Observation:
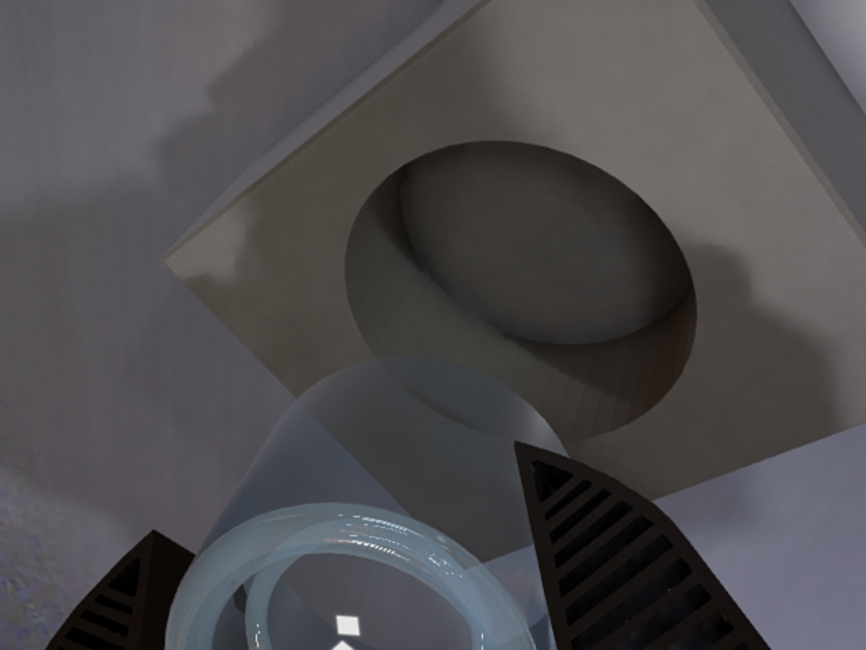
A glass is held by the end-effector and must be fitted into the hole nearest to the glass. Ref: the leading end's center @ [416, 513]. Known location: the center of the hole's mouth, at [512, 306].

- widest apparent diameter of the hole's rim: 361 px
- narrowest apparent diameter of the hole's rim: 290 px
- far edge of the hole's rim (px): [461, 425]
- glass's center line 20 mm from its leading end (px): [388, 582]
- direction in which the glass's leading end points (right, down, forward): [0.17, -0.28, 0.95]
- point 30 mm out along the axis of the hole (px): [454, 444]
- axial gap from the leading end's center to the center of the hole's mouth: 15.9 mm
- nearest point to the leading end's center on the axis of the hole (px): [484, 373]
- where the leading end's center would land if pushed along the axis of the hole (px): [446, 444]
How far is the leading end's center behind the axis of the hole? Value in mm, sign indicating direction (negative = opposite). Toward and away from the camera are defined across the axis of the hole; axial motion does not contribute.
31.1
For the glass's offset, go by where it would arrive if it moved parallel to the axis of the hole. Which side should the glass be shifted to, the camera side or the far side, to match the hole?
The camera side, 31.1 mm.
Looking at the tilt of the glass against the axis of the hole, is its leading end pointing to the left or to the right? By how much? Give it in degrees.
left, 1 deg
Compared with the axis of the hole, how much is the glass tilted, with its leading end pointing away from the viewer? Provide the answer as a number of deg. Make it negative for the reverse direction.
21
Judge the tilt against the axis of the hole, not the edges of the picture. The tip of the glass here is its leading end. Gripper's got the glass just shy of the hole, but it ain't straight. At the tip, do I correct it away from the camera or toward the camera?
Toward
